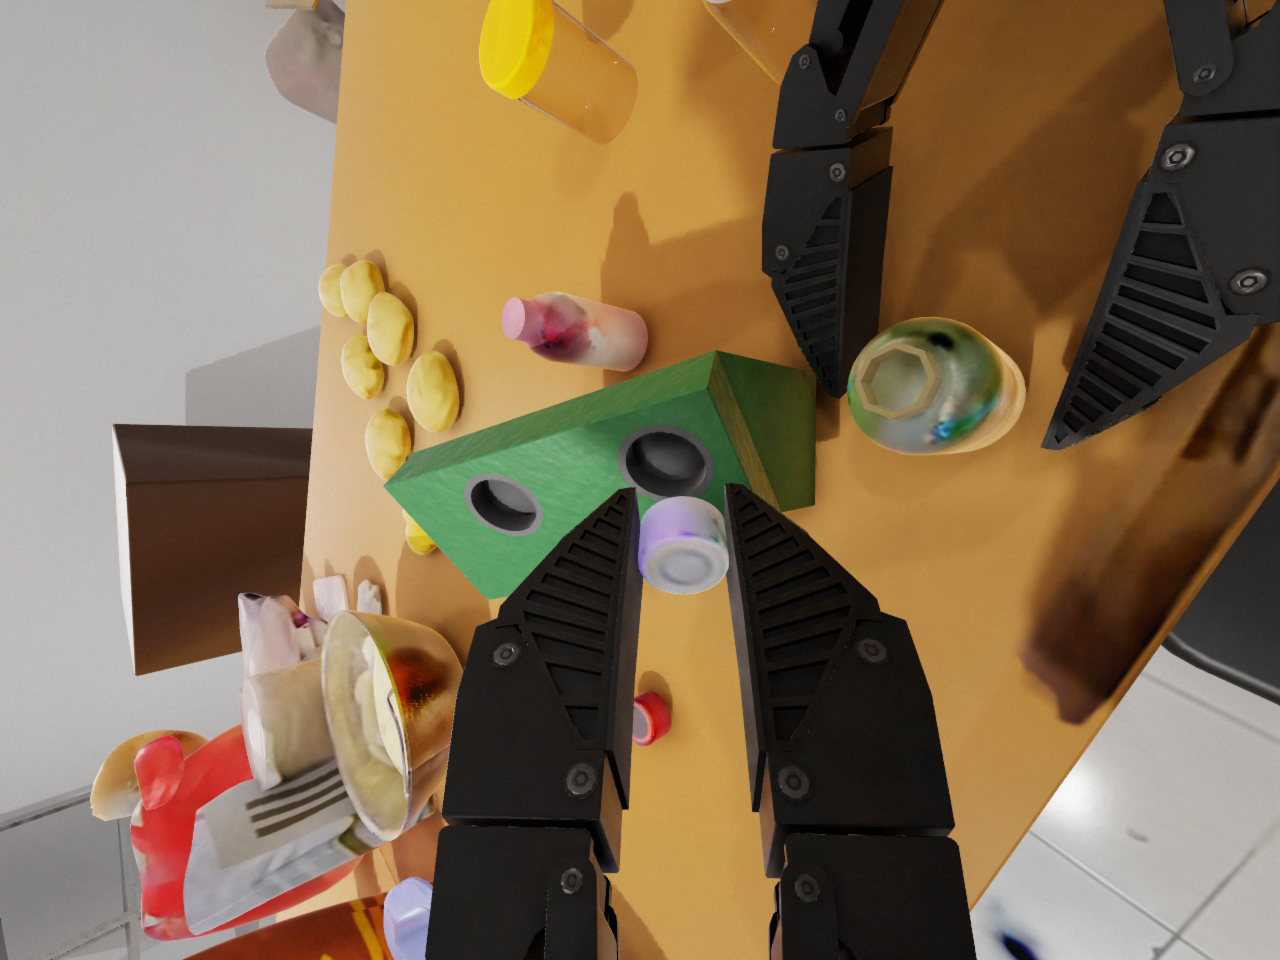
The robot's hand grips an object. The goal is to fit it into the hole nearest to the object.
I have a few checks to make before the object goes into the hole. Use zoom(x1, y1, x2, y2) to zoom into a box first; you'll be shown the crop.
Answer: zoom(540, 390, 800, 650)
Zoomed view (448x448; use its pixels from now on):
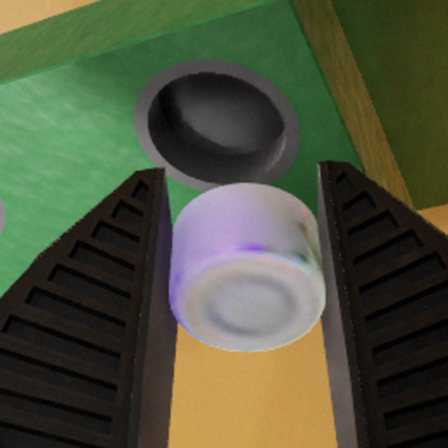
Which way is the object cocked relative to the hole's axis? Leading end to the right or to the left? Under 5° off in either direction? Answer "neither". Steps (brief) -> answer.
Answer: Leading end at (245,233)
10 mm back along its center line: (246,279)
If it were straight, that would be at (235,279)
The difference has a component of 10.8 px to the right
At about 6.67 px/mm, that's 10.8 / 6.67 = 1.6 mm
Its back end leans asin(1.6 / 10) = 9° that way, so its leading end points to the left
So: Left
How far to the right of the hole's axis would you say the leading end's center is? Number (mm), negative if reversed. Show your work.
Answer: Leading end at (245,233), hole at (215,131)
Gap along the axis ≈ 25.7 mm
Pushed straight in, it lands at (266,135)
Its miss has a component of 50.7 px to the right
Scale that way ≈ 5.51 px/mm
Offset = 50.7 / 5.51 = 9.2 mm
So: +9.2
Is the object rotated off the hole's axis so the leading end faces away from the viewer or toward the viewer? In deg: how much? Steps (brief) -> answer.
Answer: Leading end at (245,233)
10 mm back along its center line: (246,279)
If it were straight, that would be at (235,279)
The difference has a component of 2.1 px toward the viewer
At about 4.47 px/mm, that's 2.1 / 4.47 = 0.5 mm
Its back end leans asin(0.5 / 10) = 3° that way, so its leading end points away from the viewer
So: 3° away
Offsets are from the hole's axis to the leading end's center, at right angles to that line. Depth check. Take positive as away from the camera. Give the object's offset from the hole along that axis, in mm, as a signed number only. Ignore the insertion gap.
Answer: -2.0
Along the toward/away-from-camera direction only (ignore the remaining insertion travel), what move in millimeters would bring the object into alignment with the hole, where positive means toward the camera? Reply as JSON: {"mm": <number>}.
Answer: {"mm": -2.0}
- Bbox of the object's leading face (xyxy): [173, 178, 318, 283]
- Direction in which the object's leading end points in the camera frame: [0.05, -0.62, 0.78]
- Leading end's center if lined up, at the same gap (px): (187,227)
